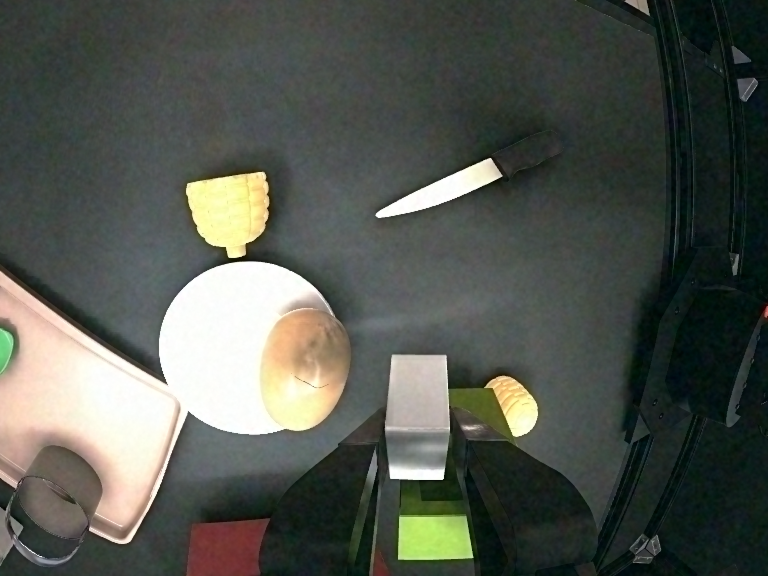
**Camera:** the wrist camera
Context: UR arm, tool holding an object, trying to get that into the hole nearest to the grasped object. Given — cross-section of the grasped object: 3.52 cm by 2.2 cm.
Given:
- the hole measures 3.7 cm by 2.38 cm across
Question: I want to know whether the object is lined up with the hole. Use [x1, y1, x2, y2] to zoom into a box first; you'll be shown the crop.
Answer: [290, 320, 520, 550]
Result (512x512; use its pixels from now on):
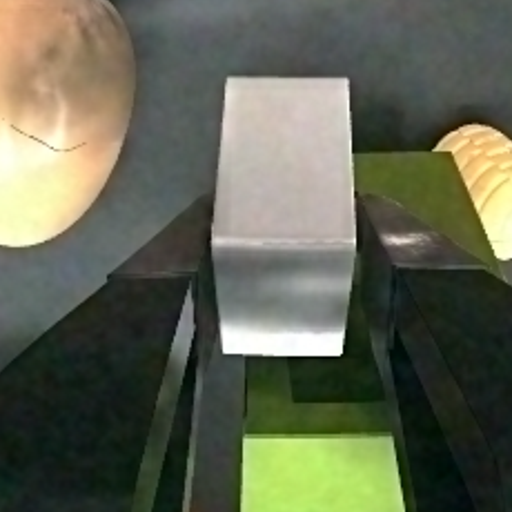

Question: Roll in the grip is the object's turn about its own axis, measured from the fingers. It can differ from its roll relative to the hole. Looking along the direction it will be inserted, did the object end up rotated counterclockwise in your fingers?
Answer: No

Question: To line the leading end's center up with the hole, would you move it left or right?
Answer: Right

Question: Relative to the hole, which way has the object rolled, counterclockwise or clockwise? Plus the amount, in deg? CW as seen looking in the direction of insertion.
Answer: Clockwise, 2°

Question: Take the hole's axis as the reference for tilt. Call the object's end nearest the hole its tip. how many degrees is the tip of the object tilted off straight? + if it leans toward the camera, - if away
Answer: -22°

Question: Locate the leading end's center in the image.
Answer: (284, 275)

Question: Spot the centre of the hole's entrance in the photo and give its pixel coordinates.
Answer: (347, 338)

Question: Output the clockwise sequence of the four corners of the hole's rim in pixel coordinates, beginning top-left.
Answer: (285, 284), (395, 283), (420, 399), (289, 403)

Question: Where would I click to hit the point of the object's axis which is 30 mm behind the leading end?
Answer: (286, 178)

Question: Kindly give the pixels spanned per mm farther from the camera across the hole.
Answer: 3.2

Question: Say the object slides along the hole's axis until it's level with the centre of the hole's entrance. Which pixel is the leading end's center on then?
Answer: (281, 340)

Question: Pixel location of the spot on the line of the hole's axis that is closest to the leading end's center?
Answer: (353, 273)

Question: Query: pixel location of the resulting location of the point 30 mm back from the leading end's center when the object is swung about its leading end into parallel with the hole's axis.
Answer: (290, 134)
